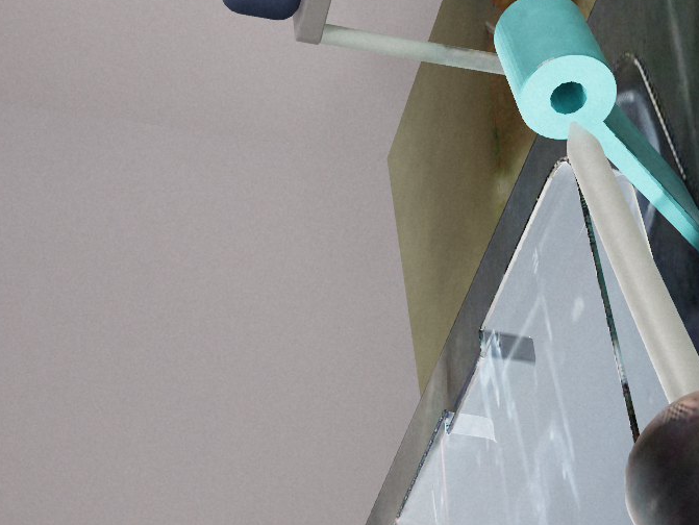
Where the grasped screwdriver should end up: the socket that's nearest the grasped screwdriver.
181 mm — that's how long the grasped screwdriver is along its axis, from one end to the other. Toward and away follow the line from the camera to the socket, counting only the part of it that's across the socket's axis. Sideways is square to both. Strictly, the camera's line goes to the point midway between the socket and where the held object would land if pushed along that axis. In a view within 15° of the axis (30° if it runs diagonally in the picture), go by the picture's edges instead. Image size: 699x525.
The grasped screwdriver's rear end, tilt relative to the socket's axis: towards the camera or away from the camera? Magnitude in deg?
Towards, 5°
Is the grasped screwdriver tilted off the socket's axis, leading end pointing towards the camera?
No
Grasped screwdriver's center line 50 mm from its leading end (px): (649, 307)
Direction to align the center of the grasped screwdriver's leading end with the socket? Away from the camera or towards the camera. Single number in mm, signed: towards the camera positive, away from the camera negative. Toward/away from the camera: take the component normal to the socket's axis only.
-3.4
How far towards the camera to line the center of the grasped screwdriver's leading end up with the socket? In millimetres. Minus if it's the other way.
-3.4
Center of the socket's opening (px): (568, 98)
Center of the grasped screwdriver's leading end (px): (573, 125)
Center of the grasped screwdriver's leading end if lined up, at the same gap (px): (586, 137)
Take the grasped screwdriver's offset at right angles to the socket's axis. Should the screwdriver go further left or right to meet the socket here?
right
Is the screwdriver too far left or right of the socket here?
left
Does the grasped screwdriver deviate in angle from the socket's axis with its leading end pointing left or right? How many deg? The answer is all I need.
Right, 1°
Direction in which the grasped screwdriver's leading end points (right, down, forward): [-0.12, -0.51, 0.85]
